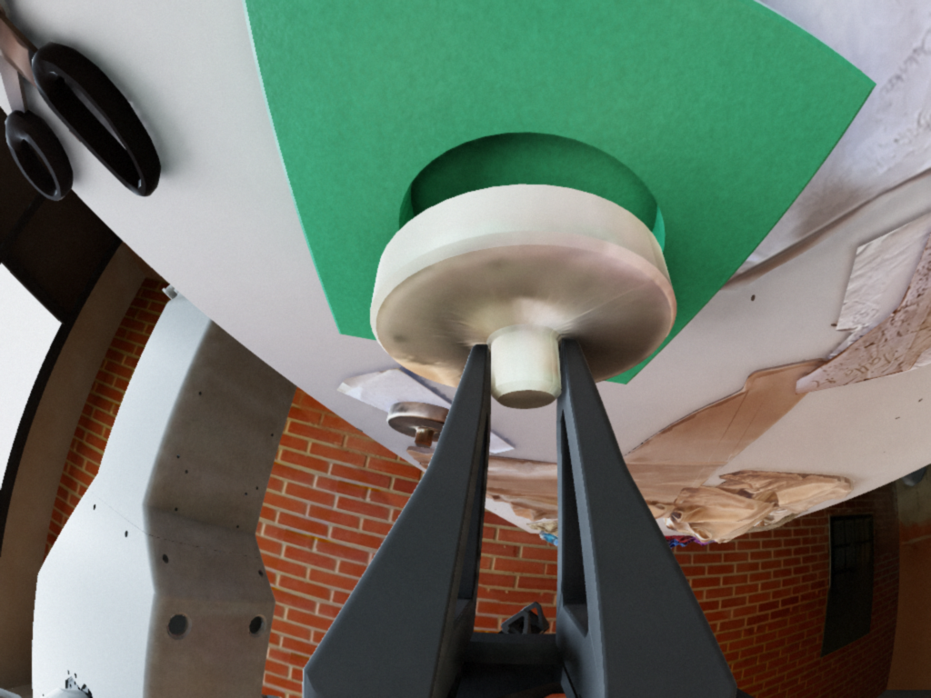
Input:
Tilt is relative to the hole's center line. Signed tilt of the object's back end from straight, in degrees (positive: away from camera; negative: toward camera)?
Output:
+2.2°
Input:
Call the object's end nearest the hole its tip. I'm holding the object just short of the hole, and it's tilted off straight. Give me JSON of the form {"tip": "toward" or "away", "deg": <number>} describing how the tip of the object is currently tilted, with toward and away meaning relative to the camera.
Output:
{"tip": "toward", "deg": 2.2}
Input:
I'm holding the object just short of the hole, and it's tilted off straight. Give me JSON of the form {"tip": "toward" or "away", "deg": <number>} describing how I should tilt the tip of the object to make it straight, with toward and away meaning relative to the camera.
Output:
{"tip": "away", "deg": 2.2}
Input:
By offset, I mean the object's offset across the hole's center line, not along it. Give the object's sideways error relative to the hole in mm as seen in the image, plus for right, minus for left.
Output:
-1.0 mm
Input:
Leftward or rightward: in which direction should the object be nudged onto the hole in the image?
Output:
Rightward
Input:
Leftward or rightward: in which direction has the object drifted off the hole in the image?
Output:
Leftward
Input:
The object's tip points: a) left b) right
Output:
a
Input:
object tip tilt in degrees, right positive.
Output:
-7.0
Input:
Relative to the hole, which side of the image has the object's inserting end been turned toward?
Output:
Left
